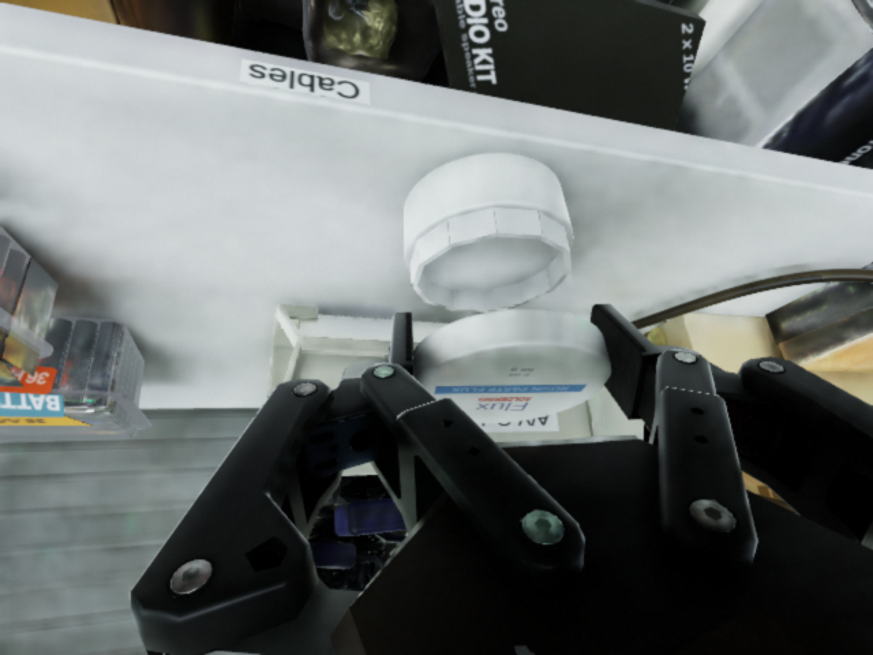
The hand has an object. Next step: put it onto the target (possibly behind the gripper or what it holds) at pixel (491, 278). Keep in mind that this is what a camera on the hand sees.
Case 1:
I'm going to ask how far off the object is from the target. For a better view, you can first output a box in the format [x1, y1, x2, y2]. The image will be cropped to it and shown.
[330, 180, 690, 540]
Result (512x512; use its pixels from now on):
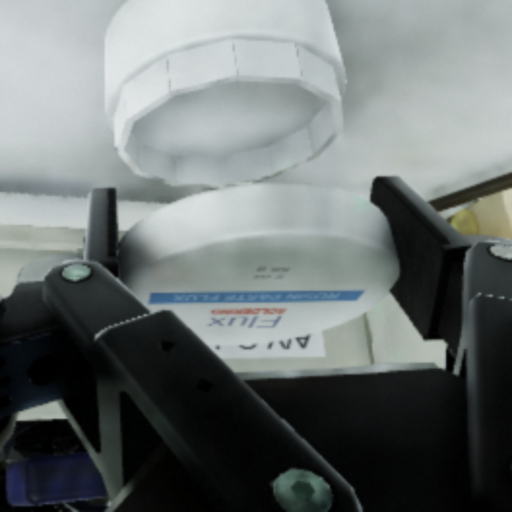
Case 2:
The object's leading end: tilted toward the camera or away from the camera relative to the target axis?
Away
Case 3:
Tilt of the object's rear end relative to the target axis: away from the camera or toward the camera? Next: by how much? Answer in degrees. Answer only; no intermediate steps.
Toward, 7°
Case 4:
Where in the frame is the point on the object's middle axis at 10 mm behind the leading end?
(254, 290)
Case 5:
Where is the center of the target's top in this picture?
(229, 140)
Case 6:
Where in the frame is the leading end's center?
(248, 251)
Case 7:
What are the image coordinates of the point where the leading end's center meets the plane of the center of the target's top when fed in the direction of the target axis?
(232, 141)
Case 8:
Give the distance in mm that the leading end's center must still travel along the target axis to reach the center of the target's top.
29.5 mm
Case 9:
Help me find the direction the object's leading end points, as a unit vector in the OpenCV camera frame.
[-0.06, -0.86, 0.50]
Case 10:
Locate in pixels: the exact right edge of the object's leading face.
(387, 232)
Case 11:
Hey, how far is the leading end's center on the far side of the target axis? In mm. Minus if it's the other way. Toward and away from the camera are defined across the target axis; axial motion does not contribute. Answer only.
0.7
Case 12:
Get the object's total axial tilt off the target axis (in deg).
7°
